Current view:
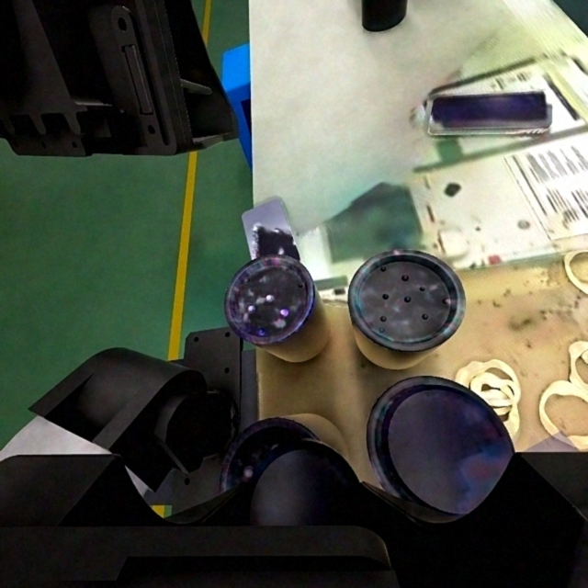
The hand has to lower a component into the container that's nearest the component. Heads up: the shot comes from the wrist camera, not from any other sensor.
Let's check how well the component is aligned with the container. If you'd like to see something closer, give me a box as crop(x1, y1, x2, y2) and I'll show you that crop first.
crop(170, 308, 450, 588)
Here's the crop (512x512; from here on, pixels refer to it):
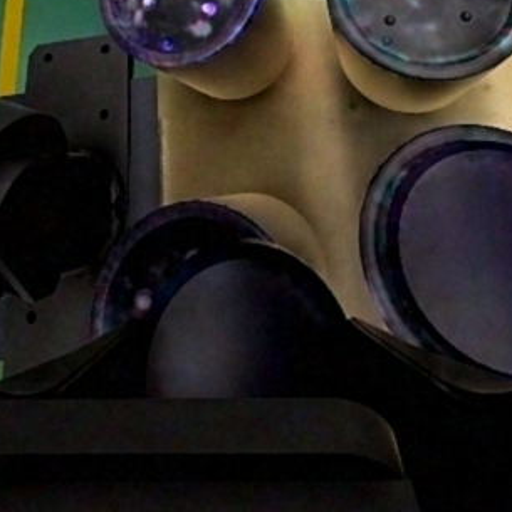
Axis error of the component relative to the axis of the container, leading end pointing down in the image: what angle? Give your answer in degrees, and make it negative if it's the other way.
1
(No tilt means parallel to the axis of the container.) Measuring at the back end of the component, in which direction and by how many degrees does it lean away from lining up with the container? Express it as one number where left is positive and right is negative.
-14°
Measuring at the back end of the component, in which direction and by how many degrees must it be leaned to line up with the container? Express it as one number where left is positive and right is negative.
+14°
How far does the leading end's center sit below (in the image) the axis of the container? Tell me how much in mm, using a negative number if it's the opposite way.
3
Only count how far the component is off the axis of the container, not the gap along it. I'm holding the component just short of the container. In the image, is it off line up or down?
down
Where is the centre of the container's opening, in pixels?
x=191, y=327
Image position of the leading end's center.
x=245, y=353
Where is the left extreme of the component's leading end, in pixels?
x=143, y=352
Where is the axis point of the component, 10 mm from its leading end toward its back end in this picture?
x=246, y=364
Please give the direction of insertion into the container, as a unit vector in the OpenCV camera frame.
[0.25, 0.37, 0.90]
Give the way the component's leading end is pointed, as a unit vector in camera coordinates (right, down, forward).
[0.00, 0.40, 0.92]
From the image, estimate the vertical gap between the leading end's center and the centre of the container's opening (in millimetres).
9
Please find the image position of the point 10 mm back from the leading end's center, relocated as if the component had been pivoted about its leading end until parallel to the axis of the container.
x=237, y=365
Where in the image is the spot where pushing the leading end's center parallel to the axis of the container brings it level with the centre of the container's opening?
x=251, y=343
